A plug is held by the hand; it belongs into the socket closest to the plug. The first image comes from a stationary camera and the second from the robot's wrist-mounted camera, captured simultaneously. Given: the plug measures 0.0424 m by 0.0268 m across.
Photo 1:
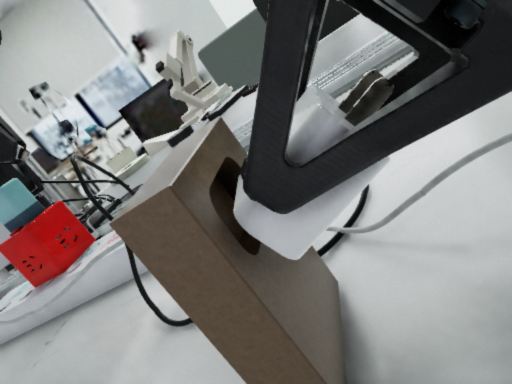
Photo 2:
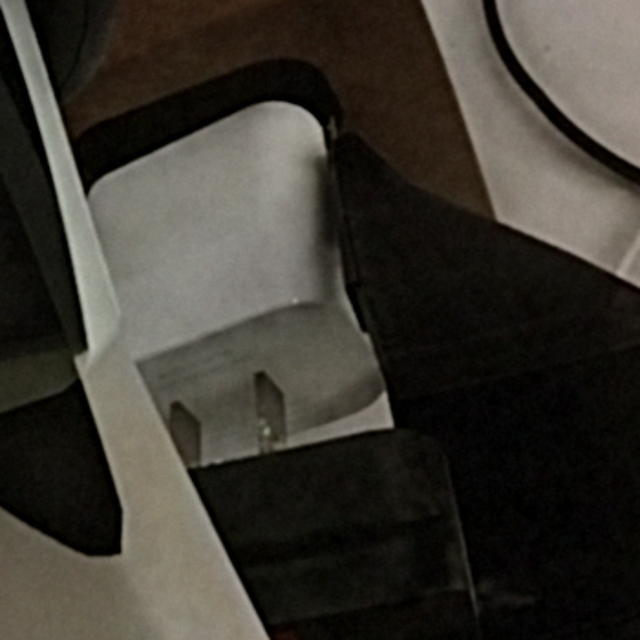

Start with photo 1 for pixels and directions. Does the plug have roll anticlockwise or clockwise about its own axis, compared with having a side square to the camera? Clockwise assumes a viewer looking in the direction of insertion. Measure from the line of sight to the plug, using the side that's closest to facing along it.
anticlockwise

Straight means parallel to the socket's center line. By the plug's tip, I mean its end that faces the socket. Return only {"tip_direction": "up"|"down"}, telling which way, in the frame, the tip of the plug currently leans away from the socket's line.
{"tip_direction": "down"}

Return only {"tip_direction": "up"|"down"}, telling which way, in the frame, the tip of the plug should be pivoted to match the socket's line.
{"tip_direction": "up"}

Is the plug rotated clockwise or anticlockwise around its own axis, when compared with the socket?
anticlockwise

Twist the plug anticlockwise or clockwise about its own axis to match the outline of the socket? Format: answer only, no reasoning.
clockwise

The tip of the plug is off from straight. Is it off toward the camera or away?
away

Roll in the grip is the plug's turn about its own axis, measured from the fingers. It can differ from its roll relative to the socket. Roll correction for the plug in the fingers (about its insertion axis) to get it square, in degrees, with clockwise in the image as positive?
11°

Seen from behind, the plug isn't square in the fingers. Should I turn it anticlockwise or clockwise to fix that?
clockwise
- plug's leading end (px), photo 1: (267, 213)
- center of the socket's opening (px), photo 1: (241, 202)
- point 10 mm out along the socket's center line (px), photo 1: (264, 188)
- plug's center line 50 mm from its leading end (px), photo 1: (365, 97)
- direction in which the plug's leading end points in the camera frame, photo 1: [-0.59, 0.73, 0.35]
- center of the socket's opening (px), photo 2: (209, 136)
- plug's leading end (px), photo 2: (216, 195)
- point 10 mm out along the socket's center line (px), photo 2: (218, 188)
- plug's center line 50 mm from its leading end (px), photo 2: (228, 448)
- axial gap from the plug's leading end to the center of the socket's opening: 6.5 mm
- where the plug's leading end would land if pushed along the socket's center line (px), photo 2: (211, 163)
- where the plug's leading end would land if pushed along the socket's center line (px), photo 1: (252, 222)

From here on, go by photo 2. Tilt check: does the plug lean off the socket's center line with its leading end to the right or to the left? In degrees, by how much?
right, 4°

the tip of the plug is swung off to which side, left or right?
right

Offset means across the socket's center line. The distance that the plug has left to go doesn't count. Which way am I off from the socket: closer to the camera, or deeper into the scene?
Deeper into the scene.
